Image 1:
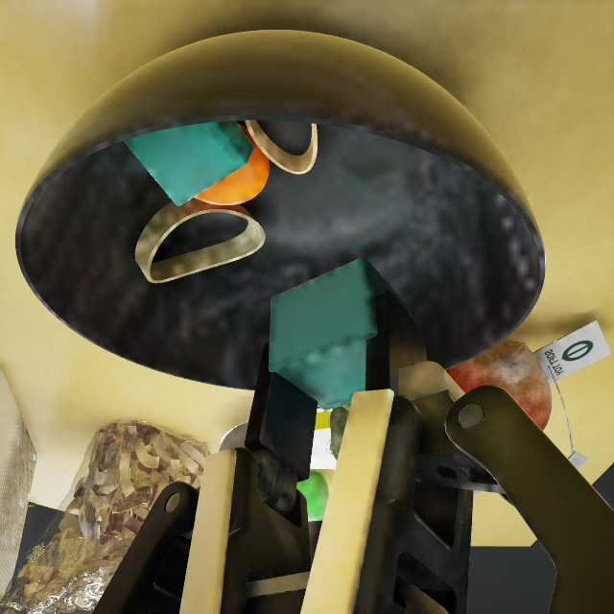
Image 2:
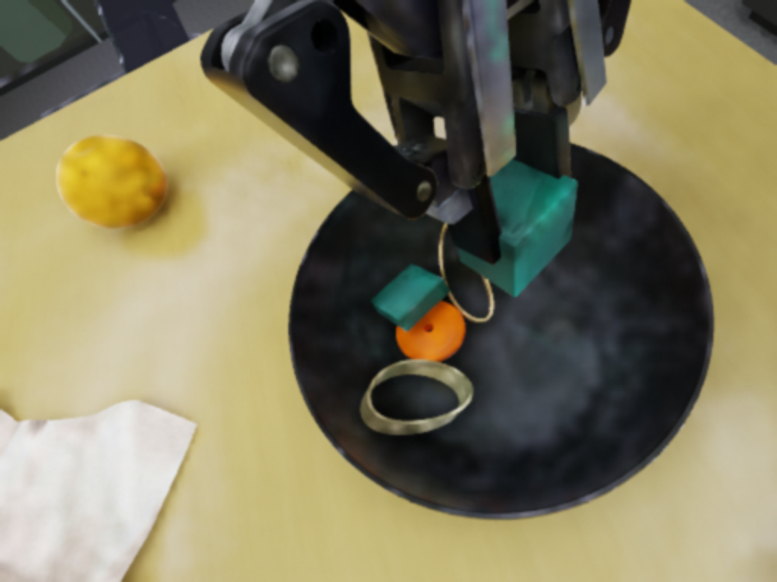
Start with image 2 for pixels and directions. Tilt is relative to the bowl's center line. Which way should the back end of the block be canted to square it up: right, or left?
It should be canted right.
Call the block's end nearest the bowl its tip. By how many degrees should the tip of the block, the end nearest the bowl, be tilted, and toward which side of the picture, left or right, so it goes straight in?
2° to the left
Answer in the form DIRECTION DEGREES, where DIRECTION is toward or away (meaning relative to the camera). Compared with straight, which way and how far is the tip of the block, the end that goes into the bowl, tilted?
toward 8
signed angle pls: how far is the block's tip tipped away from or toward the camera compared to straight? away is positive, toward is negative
-8°
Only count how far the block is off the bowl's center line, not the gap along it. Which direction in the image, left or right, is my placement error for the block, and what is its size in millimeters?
Right, 17.1 mm
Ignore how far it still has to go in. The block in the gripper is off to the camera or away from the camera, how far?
Away from the camera, 15.5 mm.
